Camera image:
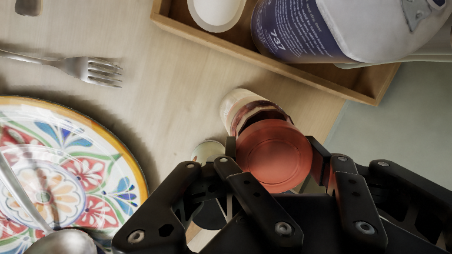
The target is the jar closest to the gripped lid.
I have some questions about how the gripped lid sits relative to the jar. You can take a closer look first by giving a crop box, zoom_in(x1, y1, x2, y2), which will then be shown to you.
zoom_in(220, 100, 340, 220)
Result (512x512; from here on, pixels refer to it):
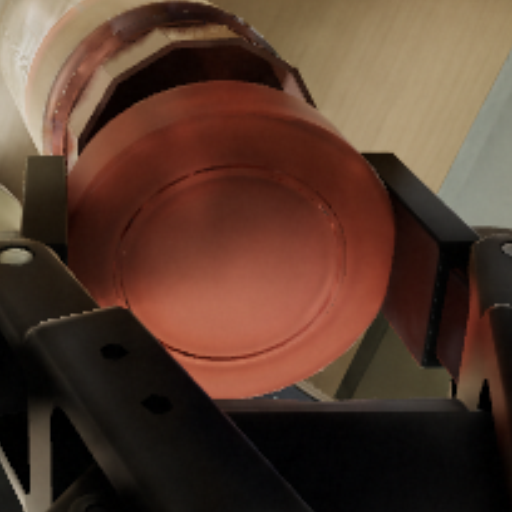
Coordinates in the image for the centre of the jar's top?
x=203, y=162
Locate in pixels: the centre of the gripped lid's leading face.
x=210, y=224
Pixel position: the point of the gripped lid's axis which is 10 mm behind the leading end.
x=222, y=254
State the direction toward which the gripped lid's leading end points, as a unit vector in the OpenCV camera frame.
[0.00, -0.38, 0.92]
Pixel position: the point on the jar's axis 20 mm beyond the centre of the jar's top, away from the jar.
x=242, y=205
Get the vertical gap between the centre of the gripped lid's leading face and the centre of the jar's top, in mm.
10.9
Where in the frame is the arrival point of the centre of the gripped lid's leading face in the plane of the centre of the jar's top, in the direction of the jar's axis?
x=191, y=200
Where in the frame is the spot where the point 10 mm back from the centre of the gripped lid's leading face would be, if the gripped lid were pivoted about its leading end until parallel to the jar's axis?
x=230, y=249
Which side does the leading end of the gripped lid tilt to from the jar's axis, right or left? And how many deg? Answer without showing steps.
8° right
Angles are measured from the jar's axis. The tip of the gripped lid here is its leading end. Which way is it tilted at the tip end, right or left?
right
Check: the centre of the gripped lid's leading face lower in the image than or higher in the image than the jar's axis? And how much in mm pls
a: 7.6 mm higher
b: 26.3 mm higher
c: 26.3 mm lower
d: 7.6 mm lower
d
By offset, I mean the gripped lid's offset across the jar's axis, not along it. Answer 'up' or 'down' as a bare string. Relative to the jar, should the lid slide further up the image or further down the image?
up
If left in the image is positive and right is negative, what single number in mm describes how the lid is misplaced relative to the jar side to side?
+1.8 mm
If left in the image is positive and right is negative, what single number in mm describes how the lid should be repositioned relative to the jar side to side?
-1.8 mm
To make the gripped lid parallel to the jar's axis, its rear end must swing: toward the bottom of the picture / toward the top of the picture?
up
